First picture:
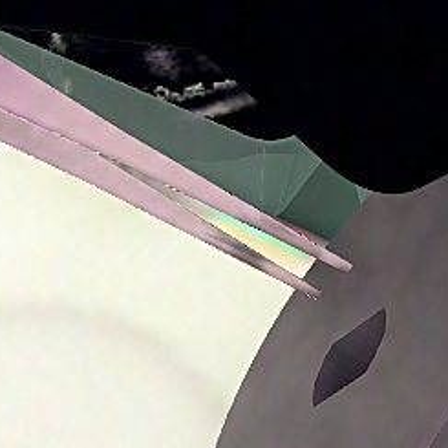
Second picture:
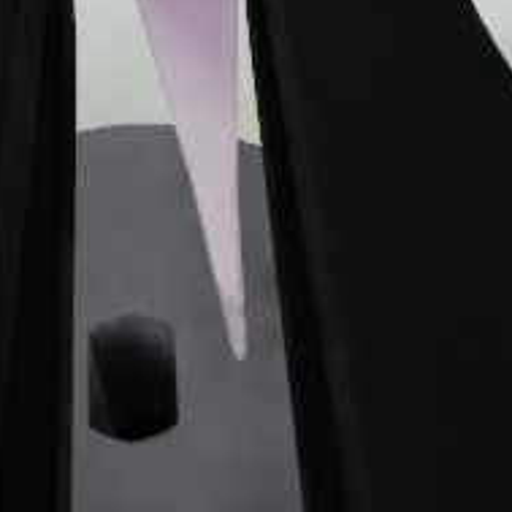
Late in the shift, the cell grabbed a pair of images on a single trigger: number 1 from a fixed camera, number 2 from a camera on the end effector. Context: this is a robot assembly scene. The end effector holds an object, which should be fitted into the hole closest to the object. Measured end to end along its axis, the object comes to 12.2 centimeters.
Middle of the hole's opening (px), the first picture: [349, 357]
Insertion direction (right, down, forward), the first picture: [0.85, 0.46, 0.24]
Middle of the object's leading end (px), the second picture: [238, 323]
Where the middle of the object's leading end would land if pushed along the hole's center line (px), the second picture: [240, 335]
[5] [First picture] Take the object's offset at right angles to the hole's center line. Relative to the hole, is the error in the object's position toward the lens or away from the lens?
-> Away from the lens
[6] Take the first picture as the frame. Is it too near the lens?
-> No
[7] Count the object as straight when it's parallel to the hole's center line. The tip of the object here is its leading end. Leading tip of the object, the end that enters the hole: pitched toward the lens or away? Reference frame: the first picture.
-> Toward the lens
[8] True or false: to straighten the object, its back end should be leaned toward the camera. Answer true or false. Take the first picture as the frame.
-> true
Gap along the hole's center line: 2.0 mm
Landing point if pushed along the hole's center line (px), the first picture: [352, 293]
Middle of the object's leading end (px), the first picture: [334, 282]
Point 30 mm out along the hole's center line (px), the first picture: [37, 172]
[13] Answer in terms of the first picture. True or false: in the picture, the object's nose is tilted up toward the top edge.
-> True
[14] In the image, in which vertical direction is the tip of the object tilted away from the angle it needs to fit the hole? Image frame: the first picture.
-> Up
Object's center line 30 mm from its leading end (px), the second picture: [203, 89]
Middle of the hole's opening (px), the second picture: [132, 377]
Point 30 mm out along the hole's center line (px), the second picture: [81, 177]
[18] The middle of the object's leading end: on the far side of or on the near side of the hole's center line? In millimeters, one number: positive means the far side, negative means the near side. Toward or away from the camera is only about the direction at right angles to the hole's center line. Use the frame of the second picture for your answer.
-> 1.6
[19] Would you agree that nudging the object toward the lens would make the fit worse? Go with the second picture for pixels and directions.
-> No
